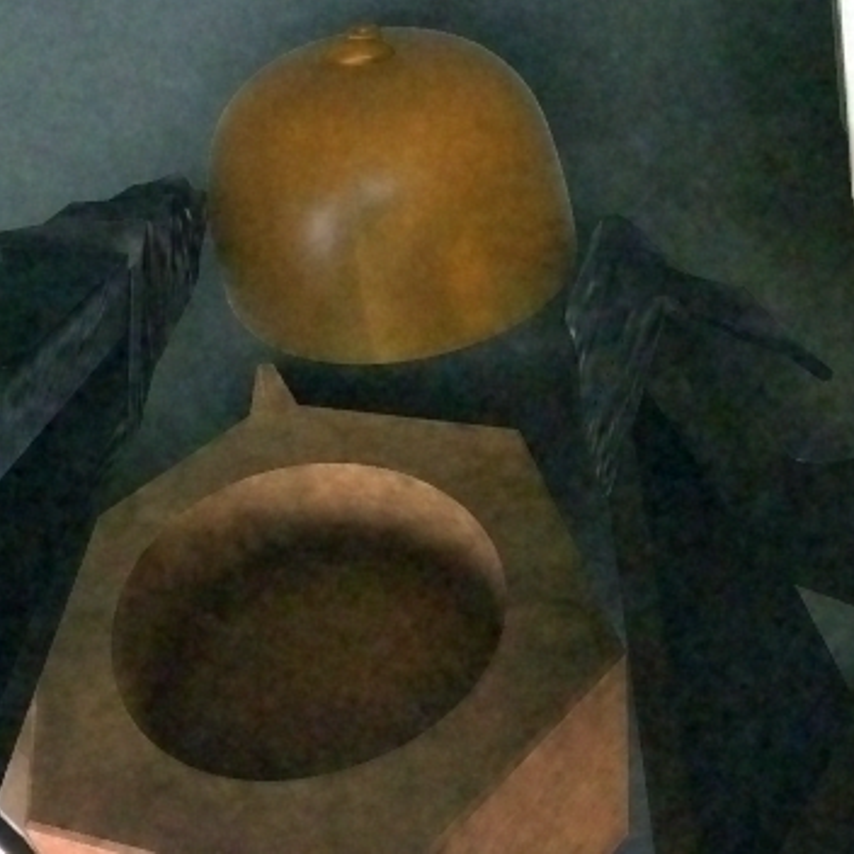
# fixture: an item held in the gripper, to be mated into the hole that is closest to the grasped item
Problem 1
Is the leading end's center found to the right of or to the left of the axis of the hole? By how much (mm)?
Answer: Right, 20 mm

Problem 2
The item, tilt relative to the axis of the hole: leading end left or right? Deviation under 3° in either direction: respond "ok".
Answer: ok

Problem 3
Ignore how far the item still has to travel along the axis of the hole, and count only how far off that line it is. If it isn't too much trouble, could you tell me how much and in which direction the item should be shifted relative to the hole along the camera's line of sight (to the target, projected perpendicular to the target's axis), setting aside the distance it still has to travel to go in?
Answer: 23 mm toward the camera

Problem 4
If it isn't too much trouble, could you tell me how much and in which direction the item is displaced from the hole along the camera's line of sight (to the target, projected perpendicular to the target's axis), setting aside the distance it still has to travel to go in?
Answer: 23 mm away from the camera

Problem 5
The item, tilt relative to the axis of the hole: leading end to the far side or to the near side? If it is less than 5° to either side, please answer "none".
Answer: none

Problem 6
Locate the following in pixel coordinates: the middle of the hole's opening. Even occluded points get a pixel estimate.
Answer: (308, 595)

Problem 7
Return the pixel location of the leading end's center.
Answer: (400, 258)

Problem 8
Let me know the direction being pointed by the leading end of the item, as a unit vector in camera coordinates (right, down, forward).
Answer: [0.12, 0.81, 0.58]

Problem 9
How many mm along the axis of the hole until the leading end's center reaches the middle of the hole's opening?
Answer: 33 mm

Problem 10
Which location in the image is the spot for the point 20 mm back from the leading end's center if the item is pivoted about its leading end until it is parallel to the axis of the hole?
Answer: (379, 120)

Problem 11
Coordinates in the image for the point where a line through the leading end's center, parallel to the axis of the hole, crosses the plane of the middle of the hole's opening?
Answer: (427, 441)

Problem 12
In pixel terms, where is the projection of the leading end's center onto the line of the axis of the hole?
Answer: (257, 405)

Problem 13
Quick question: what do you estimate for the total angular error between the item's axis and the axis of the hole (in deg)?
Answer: 1°
